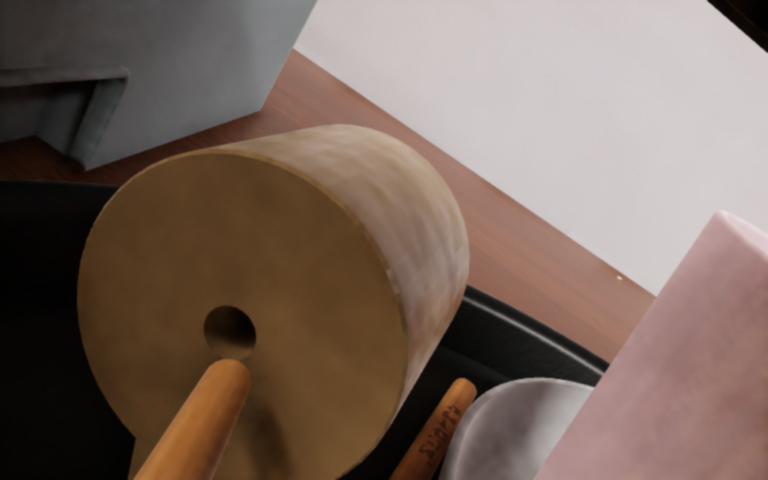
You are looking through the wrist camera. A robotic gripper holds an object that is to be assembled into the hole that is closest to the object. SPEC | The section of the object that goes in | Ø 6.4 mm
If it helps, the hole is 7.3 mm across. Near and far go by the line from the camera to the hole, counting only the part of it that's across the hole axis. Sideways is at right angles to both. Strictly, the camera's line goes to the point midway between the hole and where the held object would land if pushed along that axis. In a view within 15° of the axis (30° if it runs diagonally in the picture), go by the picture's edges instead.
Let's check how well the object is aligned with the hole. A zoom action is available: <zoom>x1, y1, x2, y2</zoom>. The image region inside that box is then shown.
<zoom>40, 130, 390, 480</zoom>
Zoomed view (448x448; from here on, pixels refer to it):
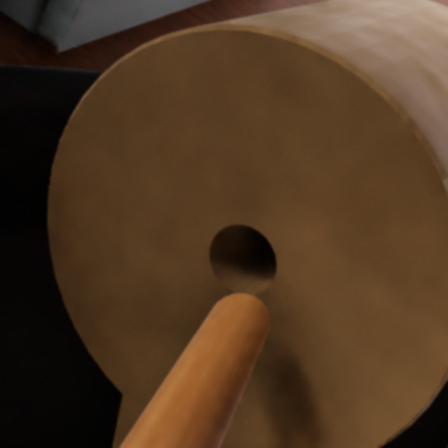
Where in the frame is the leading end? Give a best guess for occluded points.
[243, 316]
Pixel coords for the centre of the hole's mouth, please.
[242, 260]
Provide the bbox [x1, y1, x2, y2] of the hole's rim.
[209, 224, 276, 295]
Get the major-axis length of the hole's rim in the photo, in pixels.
75 px
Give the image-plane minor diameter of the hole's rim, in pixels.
63 px
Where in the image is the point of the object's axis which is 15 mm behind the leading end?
[199, 396]
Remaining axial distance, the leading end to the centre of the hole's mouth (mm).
5.4 mm
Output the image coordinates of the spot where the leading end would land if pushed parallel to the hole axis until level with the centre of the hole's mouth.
[269, 294]
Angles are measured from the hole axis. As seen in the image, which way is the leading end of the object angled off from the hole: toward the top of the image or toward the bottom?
top
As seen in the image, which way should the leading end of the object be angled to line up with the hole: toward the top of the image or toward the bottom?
bottom
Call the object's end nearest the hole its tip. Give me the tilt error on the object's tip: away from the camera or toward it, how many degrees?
Away from the camera, 12°
